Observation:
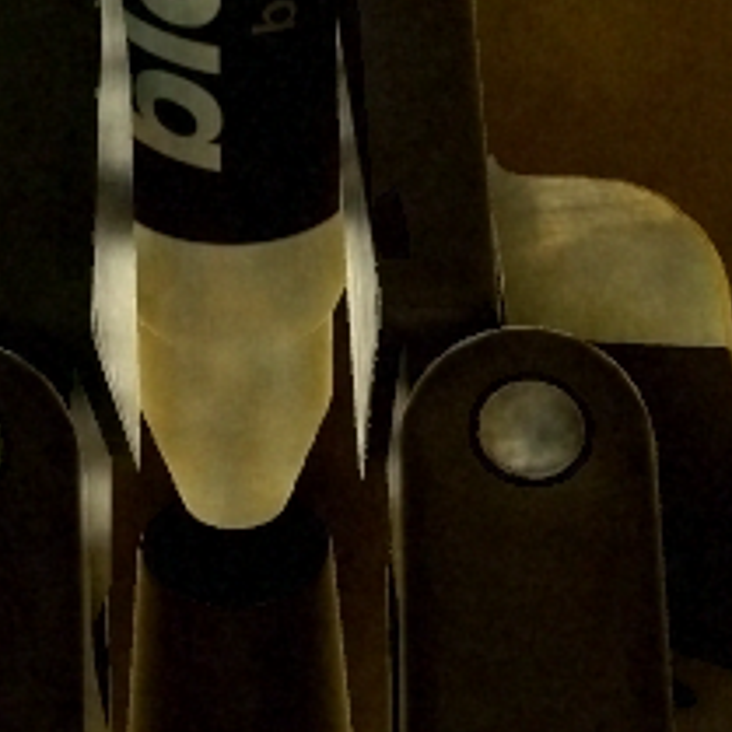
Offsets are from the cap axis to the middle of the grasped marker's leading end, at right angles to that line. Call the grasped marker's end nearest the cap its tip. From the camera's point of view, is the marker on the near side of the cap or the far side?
The near side.
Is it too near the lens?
Yes
